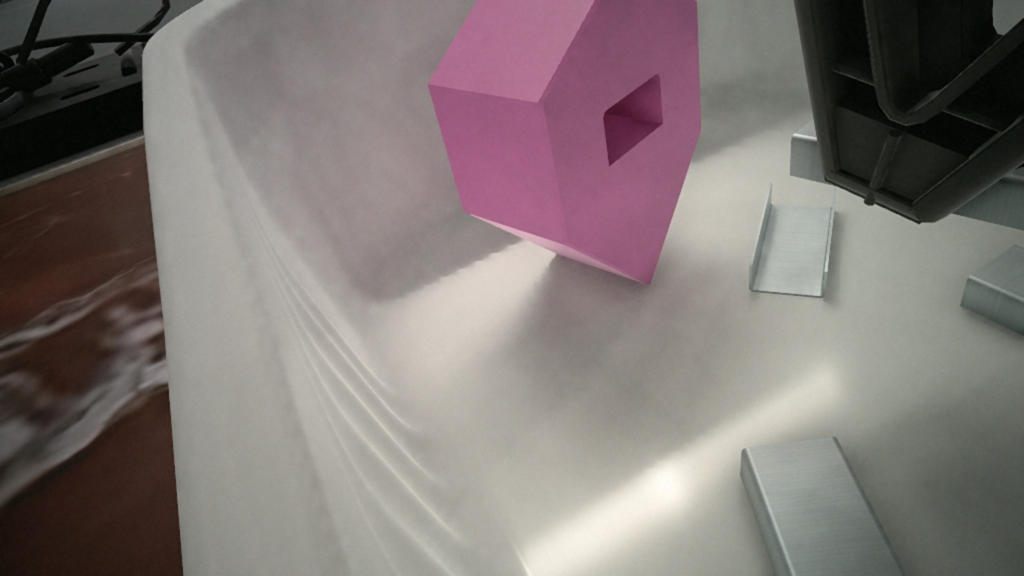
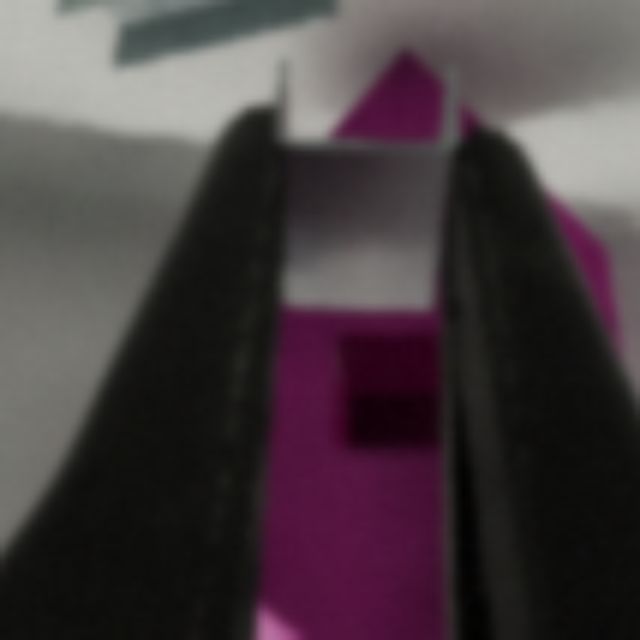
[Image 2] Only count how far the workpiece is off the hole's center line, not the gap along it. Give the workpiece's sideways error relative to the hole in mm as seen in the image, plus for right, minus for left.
-3.0 mm

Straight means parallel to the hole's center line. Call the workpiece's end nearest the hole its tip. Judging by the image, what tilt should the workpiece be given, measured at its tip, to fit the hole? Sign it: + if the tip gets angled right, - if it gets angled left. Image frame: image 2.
5°

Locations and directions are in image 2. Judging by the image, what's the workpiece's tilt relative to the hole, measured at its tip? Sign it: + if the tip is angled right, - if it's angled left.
-5°

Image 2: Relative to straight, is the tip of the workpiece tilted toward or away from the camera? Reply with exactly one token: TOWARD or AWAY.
AWAY

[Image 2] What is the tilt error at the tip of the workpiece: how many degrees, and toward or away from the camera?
2° away from the camera

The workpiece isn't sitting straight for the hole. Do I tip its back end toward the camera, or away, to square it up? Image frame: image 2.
Away
